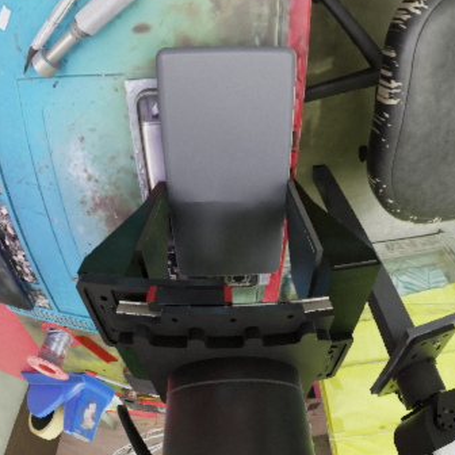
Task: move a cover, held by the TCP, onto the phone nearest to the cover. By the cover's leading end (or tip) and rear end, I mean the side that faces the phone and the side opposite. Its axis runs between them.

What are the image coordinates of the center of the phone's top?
[203, 191]

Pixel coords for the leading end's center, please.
[227, 182]

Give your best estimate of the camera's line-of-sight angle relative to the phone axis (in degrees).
32.9

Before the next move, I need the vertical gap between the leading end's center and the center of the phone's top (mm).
5.8

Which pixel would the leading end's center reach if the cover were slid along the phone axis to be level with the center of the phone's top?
[227, 177]

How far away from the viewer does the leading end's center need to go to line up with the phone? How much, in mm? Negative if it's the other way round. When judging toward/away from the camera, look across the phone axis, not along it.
+11.2

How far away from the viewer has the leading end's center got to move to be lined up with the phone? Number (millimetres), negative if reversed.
+11.2

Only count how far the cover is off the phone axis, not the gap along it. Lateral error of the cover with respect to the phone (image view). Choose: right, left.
Right

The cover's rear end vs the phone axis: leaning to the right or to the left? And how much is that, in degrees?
1.0° right

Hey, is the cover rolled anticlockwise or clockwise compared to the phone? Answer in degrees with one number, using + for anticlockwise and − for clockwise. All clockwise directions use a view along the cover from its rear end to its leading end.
-1.0

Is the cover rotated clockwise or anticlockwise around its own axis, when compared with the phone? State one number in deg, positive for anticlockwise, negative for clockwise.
-1.0

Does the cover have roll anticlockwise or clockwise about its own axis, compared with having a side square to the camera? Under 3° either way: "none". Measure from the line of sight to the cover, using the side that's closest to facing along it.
none

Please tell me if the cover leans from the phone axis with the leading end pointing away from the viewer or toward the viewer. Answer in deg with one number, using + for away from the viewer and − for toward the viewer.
+1.4
